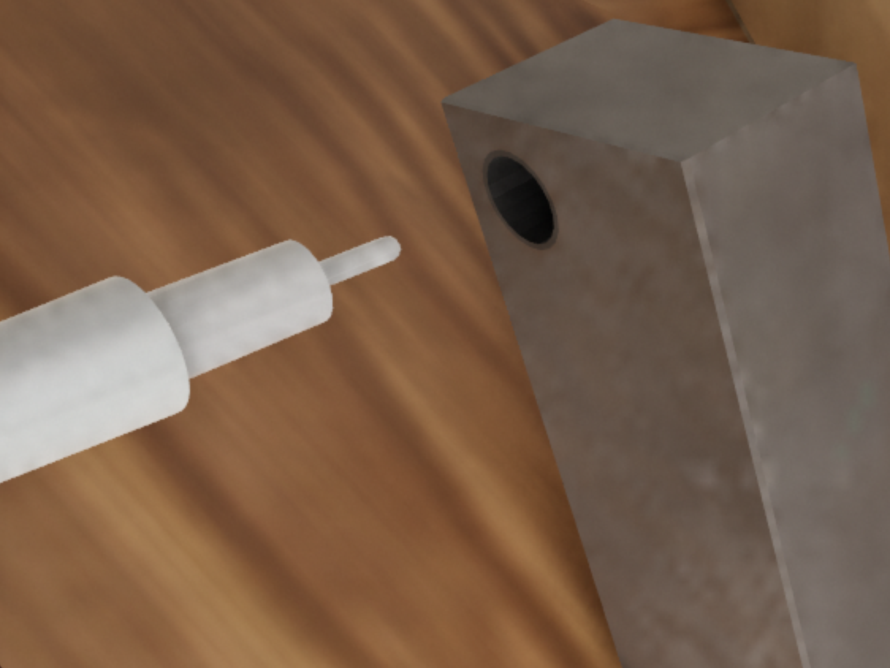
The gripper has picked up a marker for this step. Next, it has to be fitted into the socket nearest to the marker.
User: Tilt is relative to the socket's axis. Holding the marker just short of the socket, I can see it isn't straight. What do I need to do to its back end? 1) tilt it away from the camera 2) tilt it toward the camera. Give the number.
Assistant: 1
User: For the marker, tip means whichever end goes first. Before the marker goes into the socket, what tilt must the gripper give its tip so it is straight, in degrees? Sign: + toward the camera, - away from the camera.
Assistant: +4°
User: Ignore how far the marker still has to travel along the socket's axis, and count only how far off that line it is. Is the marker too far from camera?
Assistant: Yes
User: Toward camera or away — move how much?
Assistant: 3.2 mm toward the camera.
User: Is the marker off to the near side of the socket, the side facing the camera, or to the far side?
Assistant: far
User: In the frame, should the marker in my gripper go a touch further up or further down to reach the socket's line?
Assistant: down
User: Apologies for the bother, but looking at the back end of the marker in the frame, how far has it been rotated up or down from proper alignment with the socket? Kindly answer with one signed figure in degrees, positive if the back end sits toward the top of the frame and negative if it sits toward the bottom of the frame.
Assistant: +6°
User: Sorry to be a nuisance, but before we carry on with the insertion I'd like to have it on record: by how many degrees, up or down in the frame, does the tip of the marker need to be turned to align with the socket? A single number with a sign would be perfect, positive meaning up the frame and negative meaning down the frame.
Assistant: +6°
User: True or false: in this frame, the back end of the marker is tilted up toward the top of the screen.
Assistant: True
